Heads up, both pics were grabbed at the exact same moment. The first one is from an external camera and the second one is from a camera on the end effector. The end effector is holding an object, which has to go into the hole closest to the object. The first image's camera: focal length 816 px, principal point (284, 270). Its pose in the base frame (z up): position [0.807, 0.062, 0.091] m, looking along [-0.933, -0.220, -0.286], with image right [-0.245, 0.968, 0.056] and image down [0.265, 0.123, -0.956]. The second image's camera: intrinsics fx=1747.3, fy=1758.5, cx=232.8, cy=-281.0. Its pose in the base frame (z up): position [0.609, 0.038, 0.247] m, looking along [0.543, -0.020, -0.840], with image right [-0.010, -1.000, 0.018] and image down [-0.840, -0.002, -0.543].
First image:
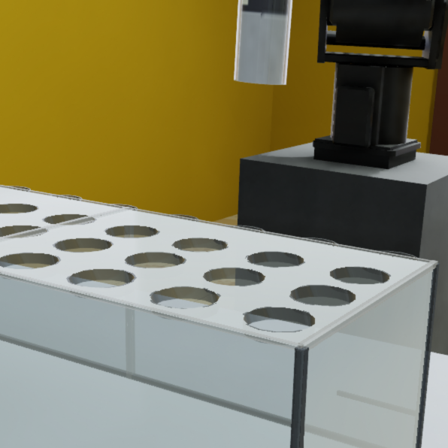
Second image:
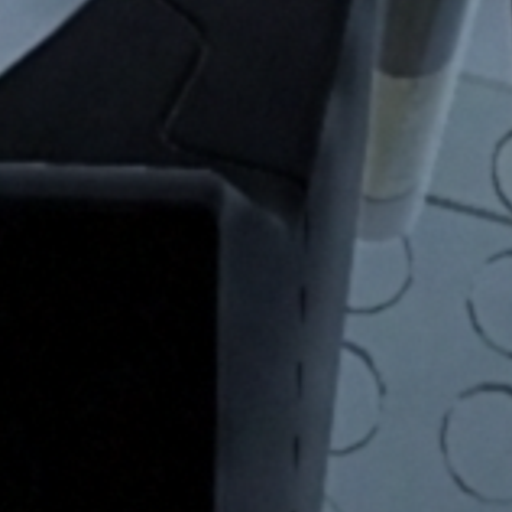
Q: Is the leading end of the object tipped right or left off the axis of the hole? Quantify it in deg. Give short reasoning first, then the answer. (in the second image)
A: Leading end at (372, 199)
30 mm back along its center line: (395, 81)
If it were straight, that would be at (403, 83)
The difference has a component of 8.1 px left
At about 12.39 px/mm, that's 8.1 / 12.39 = 0.7 mm
Its back end leans asin(0.7 / 30) = 1° that way, so its leading end points right
So: Right, 1°

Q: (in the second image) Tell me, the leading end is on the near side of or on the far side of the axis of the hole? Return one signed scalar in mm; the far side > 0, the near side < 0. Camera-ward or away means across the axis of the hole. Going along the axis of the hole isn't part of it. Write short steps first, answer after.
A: The second image: leading end at (372, 199), hole at (360, 257)
The first image: leading end at (260, 82), hole at (234, 277)
Let g be the gap along the axis, d the offset away from the second image's camera, and s the offset to the right in the second image
s ≈ -0.4 mm
In the second image it looks 5.5 mm out along the axis: 0.29 g + 0.96 d = 5.5
In the first image it looks 35.4 mm out along the axis: 0.95 g - 0.24 d + 0.17 s = 35.4
Solving: g = 36.0 mm, d = -5.2 mm
So: -5.2

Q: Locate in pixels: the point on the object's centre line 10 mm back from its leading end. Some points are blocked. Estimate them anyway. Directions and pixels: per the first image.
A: (263, 24)

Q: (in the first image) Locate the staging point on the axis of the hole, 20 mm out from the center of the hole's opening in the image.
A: (238, 172)

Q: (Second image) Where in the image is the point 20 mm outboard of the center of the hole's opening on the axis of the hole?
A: (375, 202)

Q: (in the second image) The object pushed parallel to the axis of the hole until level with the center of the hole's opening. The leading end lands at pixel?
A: (345, 298)

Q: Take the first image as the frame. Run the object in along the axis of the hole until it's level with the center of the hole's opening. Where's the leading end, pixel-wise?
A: (251, 271)
